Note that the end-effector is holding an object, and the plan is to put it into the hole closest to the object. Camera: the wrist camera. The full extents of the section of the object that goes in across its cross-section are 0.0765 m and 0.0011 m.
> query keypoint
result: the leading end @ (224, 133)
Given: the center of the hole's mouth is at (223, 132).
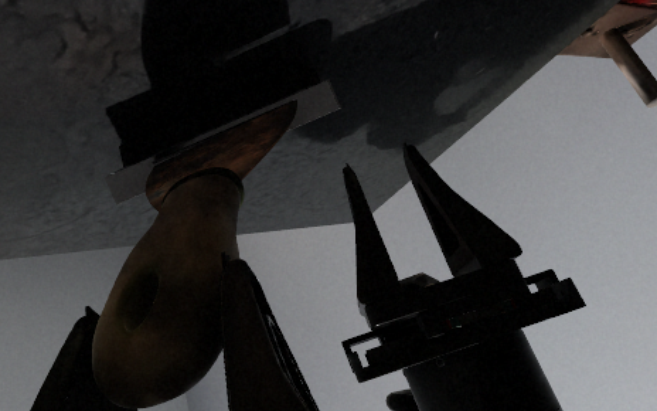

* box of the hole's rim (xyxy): [151, 101, 296, 162]
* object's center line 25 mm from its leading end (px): (220, 146)
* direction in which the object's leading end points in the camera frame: [0.07, -0.26, 0.96]
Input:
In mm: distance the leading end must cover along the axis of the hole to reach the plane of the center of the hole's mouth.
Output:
Can't tell exactly from nearly end-on: roughly 0 to 28 mm. A look from the side would help.
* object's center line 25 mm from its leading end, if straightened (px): (220, 137)
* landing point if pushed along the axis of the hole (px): (224, 133)
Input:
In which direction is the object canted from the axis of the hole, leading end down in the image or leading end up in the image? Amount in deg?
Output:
9 degrees up
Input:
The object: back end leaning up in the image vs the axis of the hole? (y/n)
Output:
no
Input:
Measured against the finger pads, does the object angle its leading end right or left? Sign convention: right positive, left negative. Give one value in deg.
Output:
1
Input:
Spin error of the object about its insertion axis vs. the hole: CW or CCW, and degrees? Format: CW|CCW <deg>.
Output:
CCW 2
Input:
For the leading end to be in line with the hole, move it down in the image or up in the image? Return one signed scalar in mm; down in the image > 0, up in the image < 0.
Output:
0
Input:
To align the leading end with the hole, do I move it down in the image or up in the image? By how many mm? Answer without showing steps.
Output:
0 mm
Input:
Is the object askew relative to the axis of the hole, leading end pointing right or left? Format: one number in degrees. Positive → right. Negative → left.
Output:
0
